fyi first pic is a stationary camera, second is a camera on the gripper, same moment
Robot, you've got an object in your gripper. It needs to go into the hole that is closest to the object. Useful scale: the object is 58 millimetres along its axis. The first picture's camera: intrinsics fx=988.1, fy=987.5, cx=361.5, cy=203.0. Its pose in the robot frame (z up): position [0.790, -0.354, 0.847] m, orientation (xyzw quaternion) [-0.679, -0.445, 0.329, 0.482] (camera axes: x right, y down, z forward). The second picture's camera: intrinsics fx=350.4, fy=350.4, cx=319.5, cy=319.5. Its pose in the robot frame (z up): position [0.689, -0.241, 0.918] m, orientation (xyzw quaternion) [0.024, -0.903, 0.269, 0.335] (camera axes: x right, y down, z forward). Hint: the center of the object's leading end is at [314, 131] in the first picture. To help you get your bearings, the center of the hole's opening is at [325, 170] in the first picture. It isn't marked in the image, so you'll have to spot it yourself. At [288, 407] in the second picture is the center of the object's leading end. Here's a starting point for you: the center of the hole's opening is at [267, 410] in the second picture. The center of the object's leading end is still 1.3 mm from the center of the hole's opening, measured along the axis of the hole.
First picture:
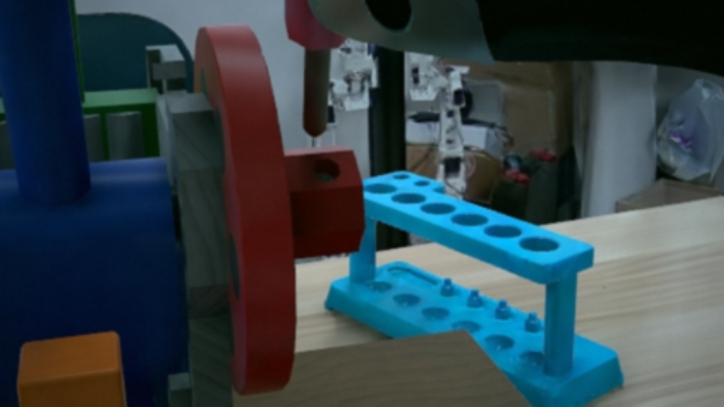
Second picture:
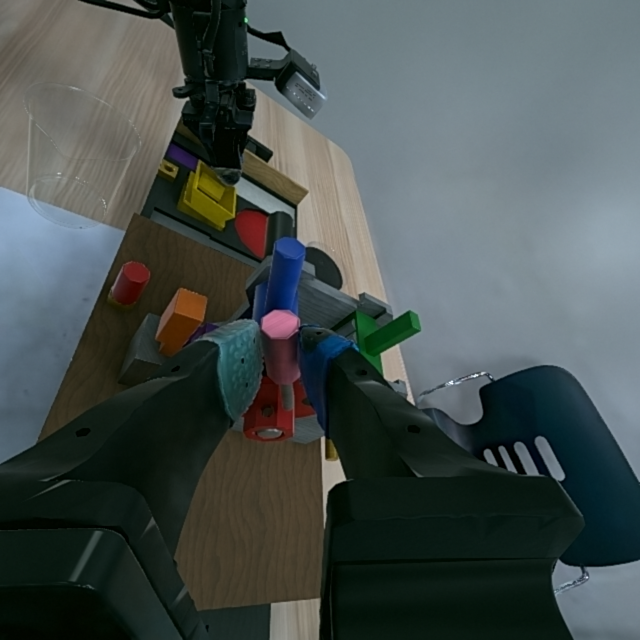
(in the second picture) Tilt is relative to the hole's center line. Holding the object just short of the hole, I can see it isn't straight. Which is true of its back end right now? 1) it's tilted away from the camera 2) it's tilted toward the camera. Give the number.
1
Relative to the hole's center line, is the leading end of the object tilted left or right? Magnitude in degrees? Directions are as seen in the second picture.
left, 2°
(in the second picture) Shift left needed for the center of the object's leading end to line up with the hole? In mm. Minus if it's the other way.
9.1
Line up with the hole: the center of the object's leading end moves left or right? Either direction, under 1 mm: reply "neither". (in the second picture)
left
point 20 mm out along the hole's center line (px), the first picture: [337, 106]
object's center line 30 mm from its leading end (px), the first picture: [318, 28]
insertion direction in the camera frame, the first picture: [-0.14, 0.57, 0.81]
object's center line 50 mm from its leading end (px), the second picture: [281, 338]
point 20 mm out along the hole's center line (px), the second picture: [261, 391]
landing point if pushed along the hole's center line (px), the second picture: [288, 408]
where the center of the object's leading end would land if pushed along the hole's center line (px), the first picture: [314, 135]
